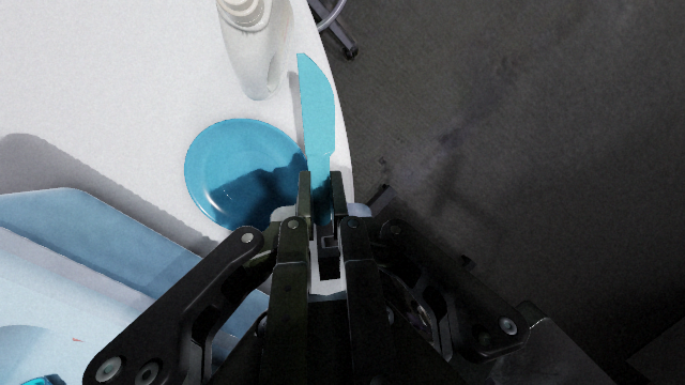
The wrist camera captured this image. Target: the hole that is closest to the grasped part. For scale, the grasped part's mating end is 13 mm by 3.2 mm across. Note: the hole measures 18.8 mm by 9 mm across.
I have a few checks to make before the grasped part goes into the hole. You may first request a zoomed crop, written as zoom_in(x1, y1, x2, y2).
zoom_in(270, 140, 390, 260)
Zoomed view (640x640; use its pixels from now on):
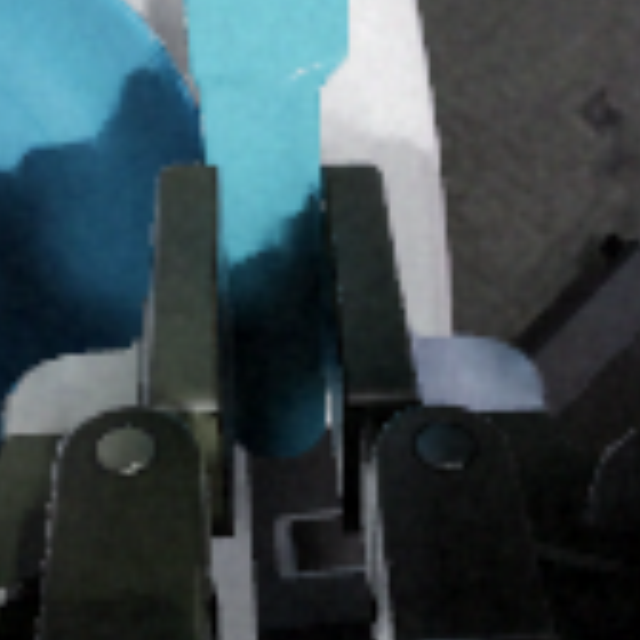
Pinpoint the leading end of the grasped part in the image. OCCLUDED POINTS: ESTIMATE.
[278, 452]
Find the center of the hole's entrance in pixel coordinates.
[360, 539]
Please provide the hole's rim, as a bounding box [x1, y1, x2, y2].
[286, 506, 436, 573]
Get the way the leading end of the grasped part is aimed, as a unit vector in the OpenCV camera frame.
[-0.01, 0.81, 0.59]
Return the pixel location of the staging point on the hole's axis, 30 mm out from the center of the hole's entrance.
[357, 369]
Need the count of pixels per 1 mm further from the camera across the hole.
5.9
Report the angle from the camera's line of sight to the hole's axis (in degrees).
40
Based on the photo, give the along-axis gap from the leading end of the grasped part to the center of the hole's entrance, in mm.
7.5
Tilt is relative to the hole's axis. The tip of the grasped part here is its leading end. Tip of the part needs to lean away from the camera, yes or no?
Yes
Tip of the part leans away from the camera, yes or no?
No
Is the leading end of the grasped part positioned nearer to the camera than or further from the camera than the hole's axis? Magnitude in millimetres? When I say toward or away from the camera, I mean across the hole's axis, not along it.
9.3 mm further
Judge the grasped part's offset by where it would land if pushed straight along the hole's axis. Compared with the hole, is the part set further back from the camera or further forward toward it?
Further back
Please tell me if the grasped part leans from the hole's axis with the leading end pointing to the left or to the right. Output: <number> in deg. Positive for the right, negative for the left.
-1
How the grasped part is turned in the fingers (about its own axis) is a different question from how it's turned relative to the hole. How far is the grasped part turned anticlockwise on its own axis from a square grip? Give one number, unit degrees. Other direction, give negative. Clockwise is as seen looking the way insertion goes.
-3
